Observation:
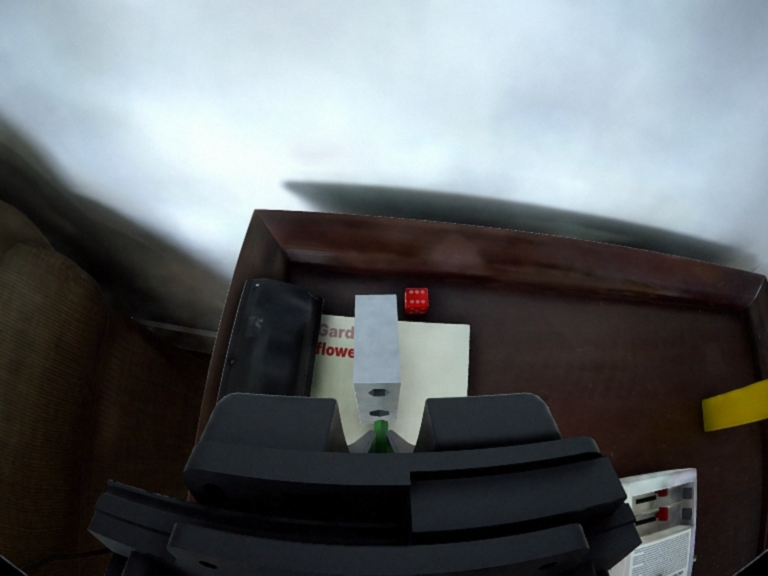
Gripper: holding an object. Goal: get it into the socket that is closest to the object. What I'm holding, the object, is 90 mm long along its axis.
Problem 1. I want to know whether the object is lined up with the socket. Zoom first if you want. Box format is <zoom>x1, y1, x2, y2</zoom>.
<zoom>330, 380, 430, 480</zoom>
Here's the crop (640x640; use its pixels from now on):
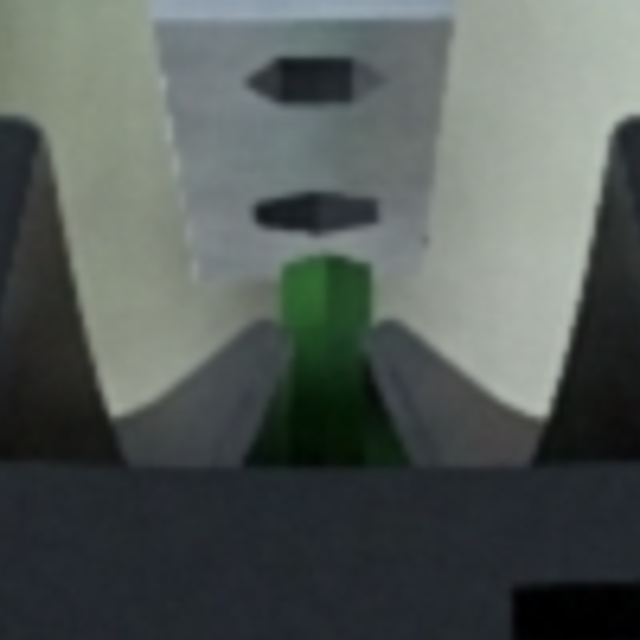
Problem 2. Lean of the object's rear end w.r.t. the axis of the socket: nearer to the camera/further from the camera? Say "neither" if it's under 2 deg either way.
Nearer
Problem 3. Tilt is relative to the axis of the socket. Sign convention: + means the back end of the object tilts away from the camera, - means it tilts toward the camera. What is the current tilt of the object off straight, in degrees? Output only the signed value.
-13.0
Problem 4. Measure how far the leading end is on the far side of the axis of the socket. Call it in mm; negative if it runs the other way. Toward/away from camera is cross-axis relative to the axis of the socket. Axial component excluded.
-4.6
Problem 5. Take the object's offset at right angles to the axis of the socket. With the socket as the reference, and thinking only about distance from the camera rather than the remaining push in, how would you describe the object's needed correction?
Further from the camera
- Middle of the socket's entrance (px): (317, 213)
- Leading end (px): (326, 275)
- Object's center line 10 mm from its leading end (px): (326, 391)
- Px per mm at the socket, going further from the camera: 4.0
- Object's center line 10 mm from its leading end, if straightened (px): (329, 401)
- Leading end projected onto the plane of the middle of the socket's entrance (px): (324, 194)
